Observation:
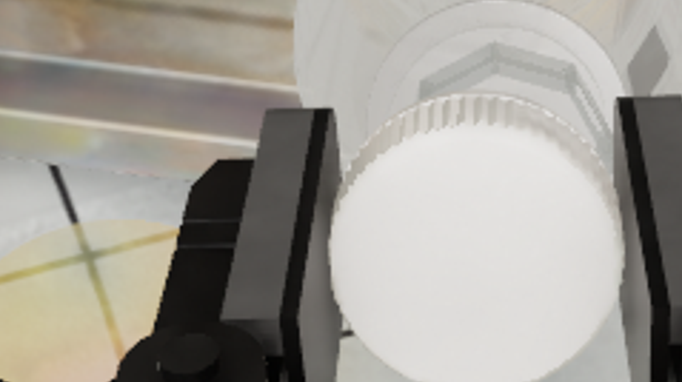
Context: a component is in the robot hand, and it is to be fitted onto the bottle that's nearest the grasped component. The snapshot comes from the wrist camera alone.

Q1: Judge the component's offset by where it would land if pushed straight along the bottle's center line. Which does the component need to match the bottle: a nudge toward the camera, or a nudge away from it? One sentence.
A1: It needs a nudge toward the camera.
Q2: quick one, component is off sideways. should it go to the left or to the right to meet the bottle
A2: to the right
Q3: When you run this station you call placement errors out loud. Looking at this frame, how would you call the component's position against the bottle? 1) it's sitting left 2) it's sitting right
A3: 1
